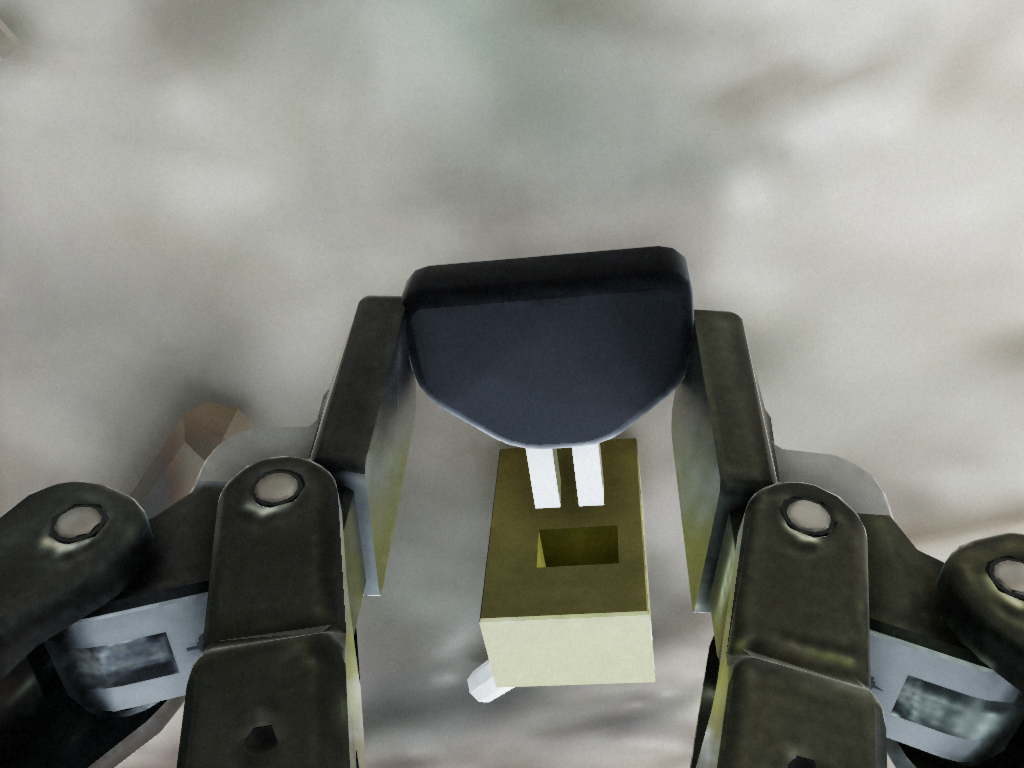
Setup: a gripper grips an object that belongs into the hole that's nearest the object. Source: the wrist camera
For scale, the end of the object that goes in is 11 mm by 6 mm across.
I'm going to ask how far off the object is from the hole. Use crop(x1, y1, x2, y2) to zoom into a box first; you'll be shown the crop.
crop(450, 290, 770, 610)
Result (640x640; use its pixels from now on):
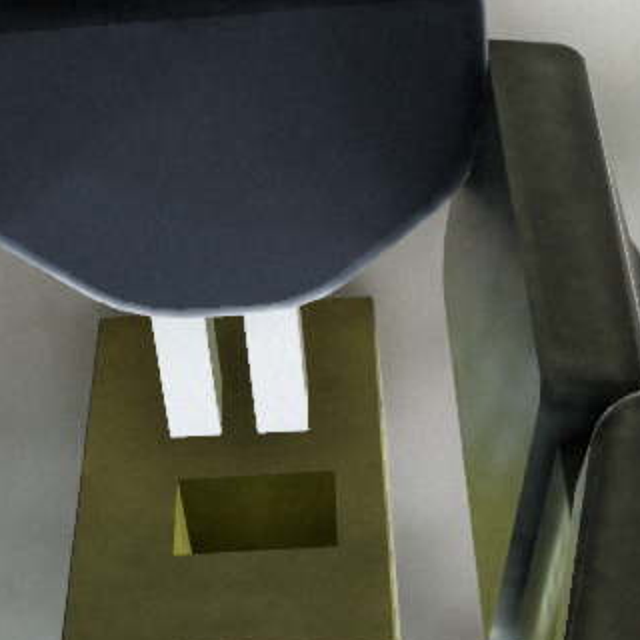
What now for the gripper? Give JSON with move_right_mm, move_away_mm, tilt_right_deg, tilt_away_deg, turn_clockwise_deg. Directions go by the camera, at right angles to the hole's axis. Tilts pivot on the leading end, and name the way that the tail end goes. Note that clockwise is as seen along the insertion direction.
{"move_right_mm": 0.0, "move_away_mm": 0.1, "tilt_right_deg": -1, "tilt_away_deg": 0, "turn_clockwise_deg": 0}
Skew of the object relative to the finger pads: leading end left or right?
right
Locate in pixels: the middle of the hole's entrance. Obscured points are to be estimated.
[255, 512]
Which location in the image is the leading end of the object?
[239, 407]
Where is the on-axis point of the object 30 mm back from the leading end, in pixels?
[200, 101]
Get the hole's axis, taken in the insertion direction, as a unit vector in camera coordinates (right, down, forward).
[0.15, 0.80, 0.58]
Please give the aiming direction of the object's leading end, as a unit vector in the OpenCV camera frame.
[0.13, 0.80, 0.59]
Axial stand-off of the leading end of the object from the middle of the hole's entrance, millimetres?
12 mm
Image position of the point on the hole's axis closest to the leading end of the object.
[238, 406]
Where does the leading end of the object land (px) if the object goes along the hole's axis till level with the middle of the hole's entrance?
[256, 513]
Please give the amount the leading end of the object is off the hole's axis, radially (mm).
0 mm
